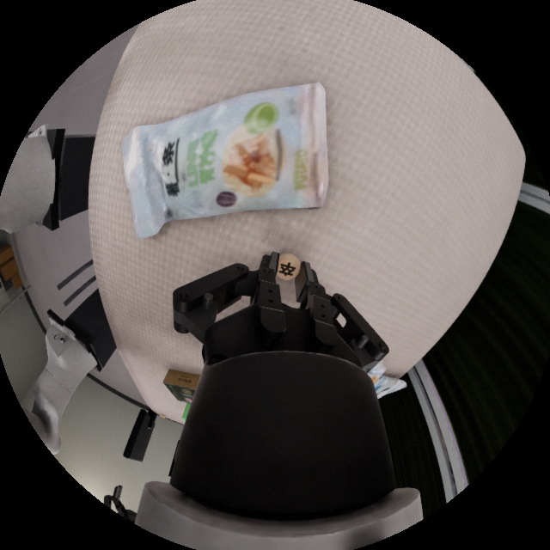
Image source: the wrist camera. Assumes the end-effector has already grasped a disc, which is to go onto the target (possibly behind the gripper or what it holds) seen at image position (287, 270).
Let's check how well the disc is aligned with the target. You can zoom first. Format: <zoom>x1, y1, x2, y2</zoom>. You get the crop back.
<zoom>250, 210, 350, 310</zoom>
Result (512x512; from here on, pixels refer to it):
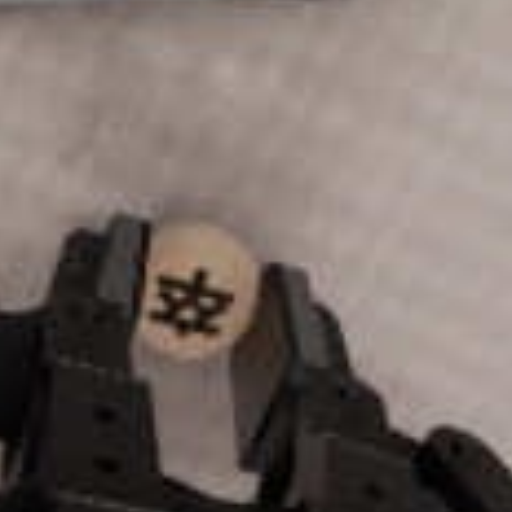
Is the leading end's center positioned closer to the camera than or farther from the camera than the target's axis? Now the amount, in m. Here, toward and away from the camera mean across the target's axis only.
Closer, 0.0092 m
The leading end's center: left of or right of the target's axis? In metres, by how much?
Right, 0.0003 m
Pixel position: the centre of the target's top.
[189, 310]
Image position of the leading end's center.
[190, 277]
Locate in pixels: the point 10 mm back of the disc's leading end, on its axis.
[191, 301]
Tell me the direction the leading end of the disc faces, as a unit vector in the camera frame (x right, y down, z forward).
[0.05, -0.48, 0.88]
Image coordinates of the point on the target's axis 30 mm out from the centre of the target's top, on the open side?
[190, 393]
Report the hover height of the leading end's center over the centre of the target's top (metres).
0.0039 m
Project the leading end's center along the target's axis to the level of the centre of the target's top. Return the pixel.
[190, 268]
